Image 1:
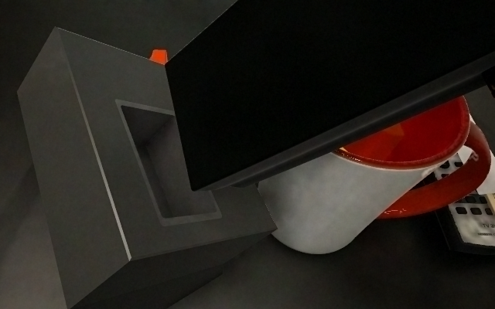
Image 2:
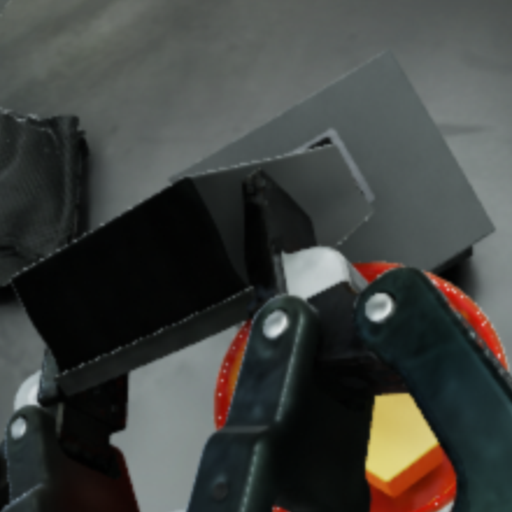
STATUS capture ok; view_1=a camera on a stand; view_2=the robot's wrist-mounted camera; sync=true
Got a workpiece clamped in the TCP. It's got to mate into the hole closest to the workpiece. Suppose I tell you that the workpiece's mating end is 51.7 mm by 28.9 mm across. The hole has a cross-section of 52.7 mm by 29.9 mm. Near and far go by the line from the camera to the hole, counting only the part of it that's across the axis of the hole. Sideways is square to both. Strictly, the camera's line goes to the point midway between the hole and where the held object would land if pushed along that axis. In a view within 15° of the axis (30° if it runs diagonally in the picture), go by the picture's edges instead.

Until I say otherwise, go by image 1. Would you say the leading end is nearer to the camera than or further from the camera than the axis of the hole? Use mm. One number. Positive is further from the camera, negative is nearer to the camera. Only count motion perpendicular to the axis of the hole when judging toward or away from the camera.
3
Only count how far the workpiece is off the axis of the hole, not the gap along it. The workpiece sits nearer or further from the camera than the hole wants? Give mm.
Further, 3 mm.
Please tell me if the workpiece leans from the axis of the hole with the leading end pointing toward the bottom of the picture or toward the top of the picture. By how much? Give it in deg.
9° up
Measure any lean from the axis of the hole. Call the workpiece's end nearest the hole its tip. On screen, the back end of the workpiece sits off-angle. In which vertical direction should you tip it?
Up
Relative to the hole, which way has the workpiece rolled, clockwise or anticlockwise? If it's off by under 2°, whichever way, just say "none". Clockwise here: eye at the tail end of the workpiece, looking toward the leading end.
none
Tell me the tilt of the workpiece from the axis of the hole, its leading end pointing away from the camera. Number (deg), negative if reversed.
12
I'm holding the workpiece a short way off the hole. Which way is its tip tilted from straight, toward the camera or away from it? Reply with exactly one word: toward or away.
away
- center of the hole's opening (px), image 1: (169, 159)
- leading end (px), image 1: (204, 128)
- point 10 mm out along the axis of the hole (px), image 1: (184, 145)
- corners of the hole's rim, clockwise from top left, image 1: (119, 104), (174, 115), (218, 212), (162, 218)
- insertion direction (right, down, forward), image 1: [-0.69, 0.57, 0.46]
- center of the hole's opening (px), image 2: (290, 200)
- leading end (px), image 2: (296, 210)
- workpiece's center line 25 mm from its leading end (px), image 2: (275, 221)
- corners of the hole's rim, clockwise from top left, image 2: (214, 200), (329, 134), (367, 199), (252, 264)
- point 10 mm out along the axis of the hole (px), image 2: (289, 202)
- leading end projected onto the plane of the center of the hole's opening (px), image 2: (297, 205)
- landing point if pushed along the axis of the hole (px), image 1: (174, 157)
